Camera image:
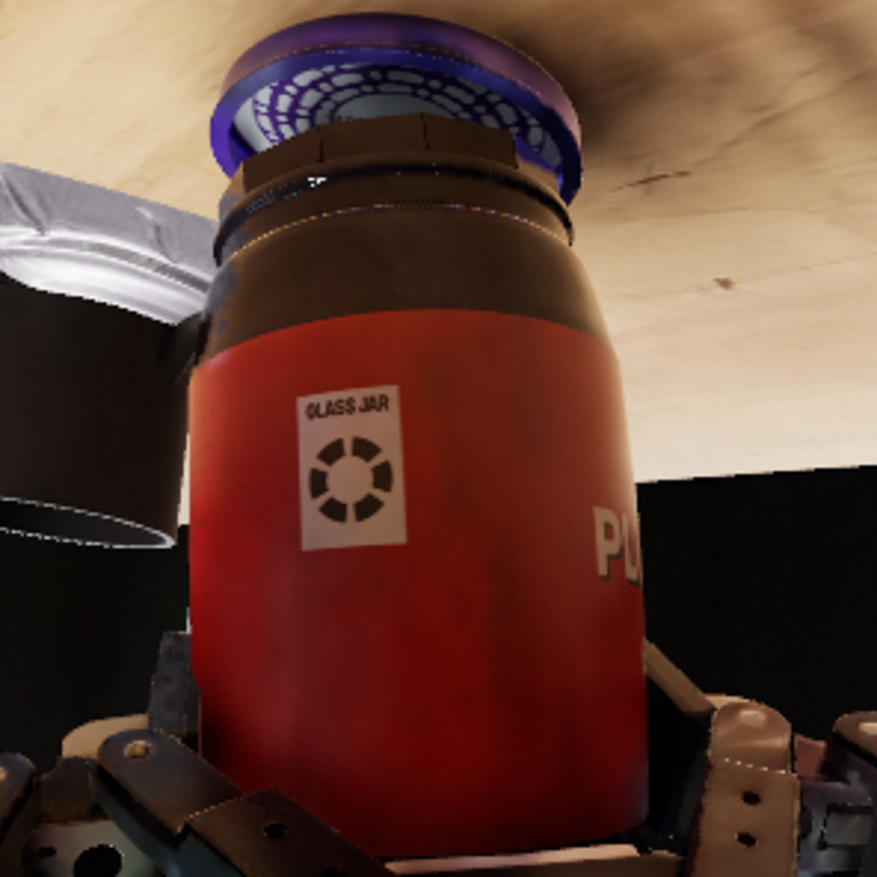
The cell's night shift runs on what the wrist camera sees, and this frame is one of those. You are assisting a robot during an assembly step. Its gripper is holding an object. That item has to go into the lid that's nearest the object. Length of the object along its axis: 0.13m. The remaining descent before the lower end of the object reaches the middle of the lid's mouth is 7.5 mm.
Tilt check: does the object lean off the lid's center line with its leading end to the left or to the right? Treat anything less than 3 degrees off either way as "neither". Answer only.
left
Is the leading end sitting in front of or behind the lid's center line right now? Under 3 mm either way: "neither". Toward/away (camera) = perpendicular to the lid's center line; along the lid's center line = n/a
neither
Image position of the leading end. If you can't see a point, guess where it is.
[388, 200]
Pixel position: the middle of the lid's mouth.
[394, 163]
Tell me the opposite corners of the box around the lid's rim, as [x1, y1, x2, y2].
[229, 63, 562, 239]
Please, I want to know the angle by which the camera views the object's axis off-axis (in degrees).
62 degrees
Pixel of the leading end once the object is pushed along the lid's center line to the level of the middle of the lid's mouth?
[392, 165]
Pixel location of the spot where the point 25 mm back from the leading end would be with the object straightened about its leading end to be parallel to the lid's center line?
[375, 329]
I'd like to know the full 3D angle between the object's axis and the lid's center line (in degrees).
10 degrees
